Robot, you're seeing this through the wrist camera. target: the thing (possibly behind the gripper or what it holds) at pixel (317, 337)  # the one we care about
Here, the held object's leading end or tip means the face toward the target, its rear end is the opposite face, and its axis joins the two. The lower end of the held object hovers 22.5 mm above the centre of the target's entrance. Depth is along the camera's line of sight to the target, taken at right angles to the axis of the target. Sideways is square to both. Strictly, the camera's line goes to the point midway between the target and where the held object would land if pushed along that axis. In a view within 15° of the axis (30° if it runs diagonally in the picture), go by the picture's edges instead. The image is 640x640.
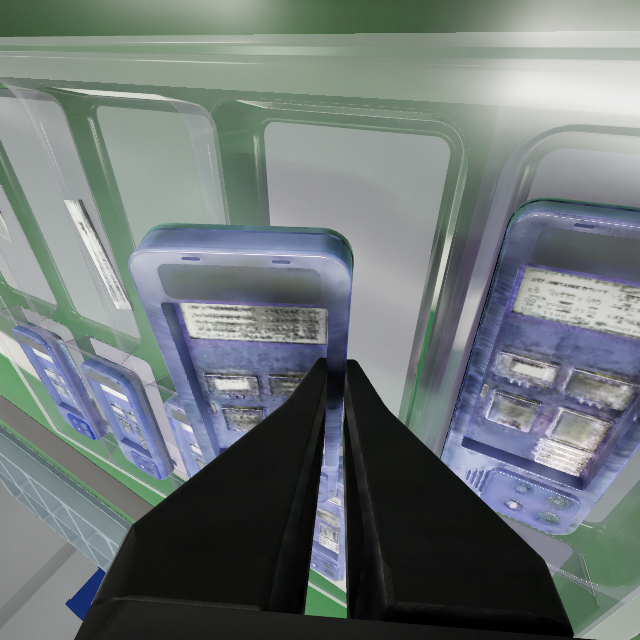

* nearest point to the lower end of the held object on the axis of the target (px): (287, 372)
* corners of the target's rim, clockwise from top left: (199, 95), (482, 115), (394, 493), (250, 427)
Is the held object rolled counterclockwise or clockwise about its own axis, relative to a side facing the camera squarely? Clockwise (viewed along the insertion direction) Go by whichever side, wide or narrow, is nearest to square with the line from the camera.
counterclockwise
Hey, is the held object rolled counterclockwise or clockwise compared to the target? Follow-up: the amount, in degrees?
clockwise, 1 deg
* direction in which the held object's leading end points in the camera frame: [0.06, -0.66, 0.75]
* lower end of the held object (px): (277, 385)
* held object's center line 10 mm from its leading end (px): (273, 408)
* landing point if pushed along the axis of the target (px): (307, 350)
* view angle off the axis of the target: 46 deg
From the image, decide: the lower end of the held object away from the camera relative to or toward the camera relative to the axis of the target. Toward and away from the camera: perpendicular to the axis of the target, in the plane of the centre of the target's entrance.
away
